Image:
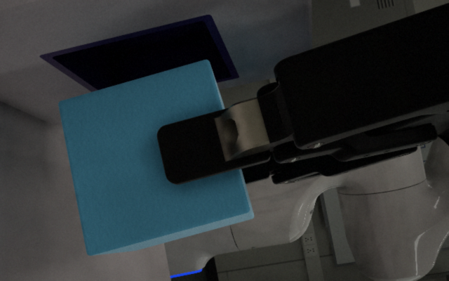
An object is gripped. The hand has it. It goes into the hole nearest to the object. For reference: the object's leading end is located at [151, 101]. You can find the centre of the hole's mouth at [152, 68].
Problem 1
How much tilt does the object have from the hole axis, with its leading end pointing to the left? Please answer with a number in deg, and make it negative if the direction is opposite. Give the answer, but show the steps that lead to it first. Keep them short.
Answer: Leading end at [151, 101]
50 mm back along its center line: [177, 211]
If it were straight, that would be at [165, 213]
The difference has a component of 12.4 px to the right
At about 2.4 px/mm, that's 12.4 / 2.4 = 5.2 mm
Its back end leans asin(5.2 / 50) = 6° that way, so its leading end points to the left
Final answer: 6
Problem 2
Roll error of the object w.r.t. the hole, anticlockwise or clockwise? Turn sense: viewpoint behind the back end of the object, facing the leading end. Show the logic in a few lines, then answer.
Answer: Across its leading end, its midline runs from [86, 119] to [216, 82]
Matched to the hole, that would run from [88, 121] to [215, 80]
So it's rolled about 5° clockwise
Final answer: clockwise
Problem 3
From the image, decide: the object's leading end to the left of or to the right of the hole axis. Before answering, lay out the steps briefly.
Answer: Leading end at [151, 101], hole at [152, 68]
Gap along the axis ≈ 14.1 mm
Pushed straight in, it lands at [147, 72]
Its miss has a component of 5.4 px to the left
Scale that way ≈ 2.25 px/mm
Offset = 5.4 / 2.25 = 2.4 mm
Final answer: left
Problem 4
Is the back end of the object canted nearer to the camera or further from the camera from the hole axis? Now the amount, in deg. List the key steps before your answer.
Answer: If it were straight, the object would be seen about 70° from end-on
It's seen about 71° from end-on
Its back end leans 71 - 70 = 1° further from the camera, so its leading end points nearer to the camera
Final answer: 1° further
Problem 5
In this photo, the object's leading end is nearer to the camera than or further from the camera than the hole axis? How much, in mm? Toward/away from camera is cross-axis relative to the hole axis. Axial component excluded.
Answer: 3.7 mm further
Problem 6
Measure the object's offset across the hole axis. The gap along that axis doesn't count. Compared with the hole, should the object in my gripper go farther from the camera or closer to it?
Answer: It should go closer to the camera.
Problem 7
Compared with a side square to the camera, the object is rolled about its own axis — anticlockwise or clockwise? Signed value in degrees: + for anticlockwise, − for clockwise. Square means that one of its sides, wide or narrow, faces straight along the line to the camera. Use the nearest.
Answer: 10
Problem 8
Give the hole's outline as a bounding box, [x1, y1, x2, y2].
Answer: [50, 20, 232, 102]
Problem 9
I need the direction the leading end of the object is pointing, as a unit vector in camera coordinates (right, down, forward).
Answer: [-0.26, -0.94, 0.22]
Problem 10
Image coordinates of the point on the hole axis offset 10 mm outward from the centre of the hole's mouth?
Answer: [155, 89]
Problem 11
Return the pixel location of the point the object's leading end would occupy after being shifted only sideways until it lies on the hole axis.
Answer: [156, 97]
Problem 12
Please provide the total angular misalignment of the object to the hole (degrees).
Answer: 6
